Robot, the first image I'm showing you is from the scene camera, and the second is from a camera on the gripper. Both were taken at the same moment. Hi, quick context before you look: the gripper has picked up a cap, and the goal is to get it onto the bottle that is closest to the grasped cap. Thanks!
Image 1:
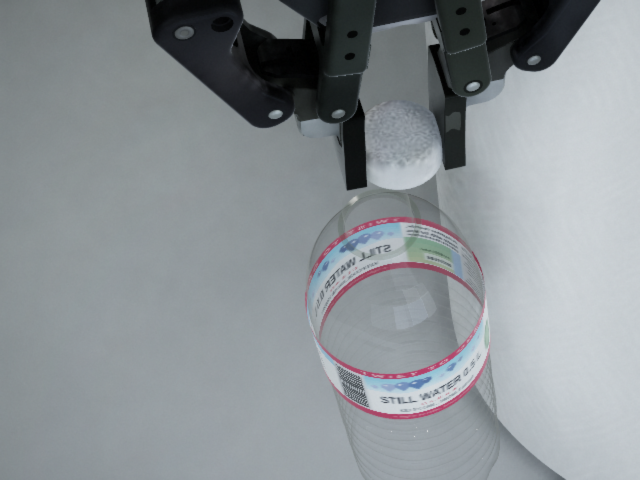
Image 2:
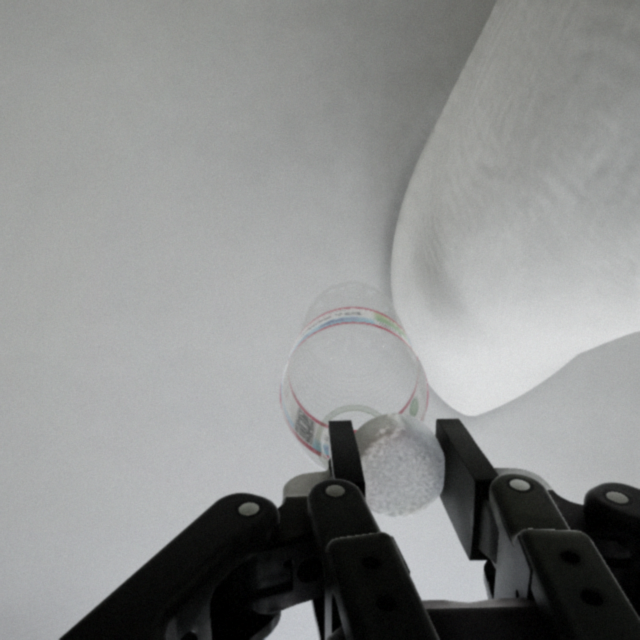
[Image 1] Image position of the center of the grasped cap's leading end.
(398, 154)
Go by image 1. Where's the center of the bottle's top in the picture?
(375, 206)
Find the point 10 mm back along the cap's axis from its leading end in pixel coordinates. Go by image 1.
(397, 135)
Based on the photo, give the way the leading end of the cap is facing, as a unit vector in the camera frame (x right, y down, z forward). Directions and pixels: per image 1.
[0.06, 0.55, 0.84]
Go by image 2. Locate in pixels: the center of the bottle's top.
(355, 456)
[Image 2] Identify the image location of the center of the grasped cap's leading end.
(392, 456)
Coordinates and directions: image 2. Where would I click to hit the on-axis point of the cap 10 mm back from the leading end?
(398, 473)
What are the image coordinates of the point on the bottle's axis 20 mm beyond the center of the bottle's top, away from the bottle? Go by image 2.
(356, 487)
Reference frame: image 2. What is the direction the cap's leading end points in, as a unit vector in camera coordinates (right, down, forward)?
[-0.04, -0.21, 0.98]
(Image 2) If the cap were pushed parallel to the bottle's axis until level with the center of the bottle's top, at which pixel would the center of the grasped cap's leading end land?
(389, 436)
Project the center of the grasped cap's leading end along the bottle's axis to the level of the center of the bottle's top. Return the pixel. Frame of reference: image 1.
(403, 179)
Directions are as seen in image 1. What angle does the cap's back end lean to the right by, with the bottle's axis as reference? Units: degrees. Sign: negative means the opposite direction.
5
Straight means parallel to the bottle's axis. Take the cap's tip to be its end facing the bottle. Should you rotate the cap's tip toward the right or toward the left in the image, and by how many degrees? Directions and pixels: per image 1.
Toward the right, 5°
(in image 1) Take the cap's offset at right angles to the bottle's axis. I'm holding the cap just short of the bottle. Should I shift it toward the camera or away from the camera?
I should shift it toward the camera.
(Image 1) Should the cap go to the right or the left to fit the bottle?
It should go to the left.
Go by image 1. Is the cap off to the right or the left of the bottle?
It's off to the right.
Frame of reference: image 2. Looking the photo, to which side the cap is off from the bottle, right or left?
Right
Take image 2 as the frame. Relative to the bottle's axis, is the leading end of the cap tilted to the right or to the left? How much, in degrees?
left, 5°
